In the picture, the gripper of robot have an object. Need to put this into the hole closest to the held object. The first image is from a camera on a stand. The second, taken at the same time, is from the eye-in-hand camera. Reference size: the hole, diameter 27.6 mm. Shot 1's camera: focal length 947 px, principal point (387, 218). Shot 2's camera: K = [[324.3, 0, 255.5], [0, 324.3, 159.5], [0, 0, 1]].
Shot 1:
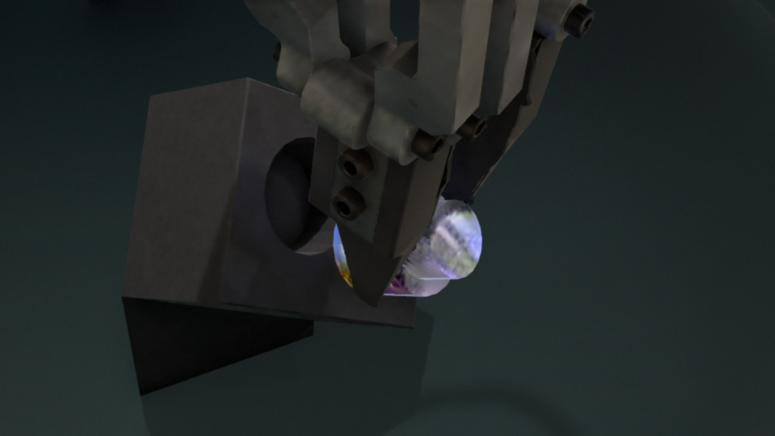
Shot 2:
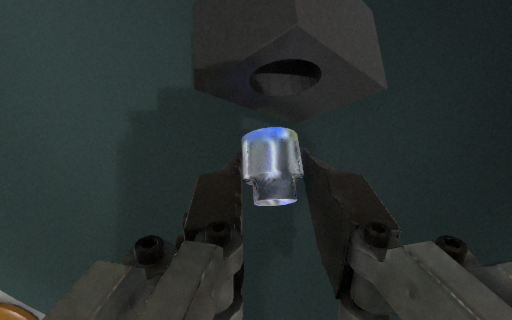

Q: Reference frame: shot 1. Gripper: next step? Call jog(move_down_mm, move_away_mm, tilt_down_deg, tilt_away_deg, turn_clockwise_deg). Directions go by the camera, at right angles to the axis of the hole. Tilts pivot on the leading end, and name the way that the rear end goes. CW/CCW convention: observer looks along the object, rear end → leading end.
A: jog(-11.4, 1.0, 3, 1, 0)

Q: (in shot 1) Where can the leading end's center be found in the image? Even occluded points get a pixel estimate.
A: (367, 244)

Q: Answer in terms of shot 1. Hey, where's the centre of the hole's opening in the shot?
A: (310, 196)

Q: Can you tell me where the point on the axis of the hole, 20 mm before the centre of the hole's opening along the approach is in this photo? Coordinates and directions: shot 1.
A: (371, 193)

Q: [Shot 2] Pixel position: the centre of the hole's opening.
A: (285, 79)

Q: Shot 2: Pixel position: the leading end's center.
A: (269, 136)

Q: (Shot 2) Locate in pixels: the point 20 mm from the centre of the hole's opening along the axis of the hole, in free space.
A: (290, 128)

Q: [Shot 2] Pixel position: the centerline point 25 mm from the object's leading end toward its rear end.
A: (275, 199)

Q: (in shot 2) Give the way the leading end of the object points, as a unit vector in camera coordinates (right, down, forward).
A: [-0.08, -0.95, 0.31]

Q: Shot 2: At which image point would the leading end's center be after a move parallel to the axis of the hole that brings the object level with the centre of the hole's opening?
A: (265, 91)

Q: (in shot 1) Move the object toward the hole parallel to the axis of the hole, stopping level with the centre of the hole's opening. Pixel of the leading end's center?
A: (308, 244)
